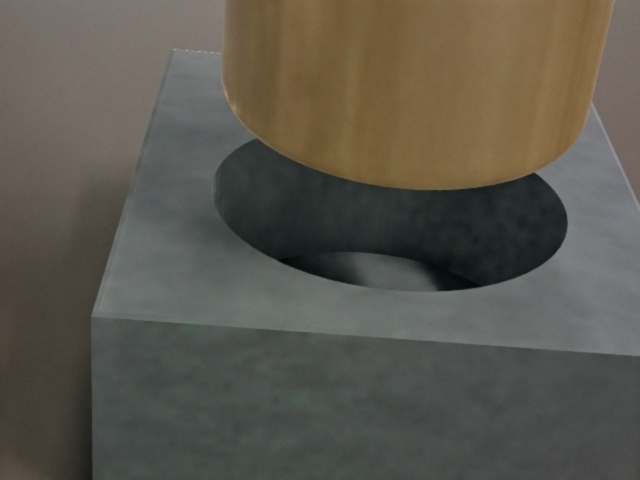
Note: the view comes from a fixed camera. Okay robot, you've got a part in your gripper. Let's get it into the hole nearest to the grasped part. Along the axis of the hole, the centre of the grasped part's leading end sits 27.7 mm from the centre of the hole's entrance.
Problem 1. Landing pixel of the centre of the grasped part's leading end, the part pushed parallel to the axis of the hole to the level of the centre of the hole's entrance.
(388, 204)
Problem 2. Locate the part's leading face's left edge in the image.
(224, 73)
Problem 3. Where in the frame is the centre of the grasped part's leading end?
(402, 94)
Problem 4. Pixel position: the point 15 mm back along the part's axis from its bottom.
(409, 33)
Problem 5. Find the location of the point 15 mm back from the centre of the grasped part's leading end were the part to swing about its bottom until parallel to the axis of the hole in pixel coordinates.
(410, 30)
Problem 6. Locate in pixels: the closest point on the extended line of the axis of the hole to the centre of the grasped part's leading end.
(402, 87)
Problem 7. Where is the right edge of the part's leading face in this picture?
(582, 115)
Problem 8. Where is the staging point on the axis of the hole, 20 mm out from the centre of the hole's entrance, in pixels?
(399, 118)
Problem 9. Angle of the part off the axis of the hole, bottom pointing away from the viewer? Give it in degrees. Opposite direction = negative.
6
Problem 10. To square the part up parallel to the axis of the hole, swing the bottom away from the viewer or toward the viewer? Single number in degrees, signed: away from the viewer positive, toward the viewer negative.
-6
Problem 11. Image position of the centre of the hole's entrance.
(389, 196)
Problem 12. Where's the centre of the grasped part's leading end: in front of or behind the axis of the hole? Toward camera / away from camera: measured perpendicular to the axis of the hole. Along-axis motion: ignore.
in front
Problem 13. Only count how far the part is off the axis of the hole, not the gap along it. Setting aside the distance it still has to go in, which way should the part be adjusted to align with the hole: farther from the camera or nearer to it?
Farther
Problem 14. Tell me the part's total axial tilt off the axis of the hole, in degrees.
6
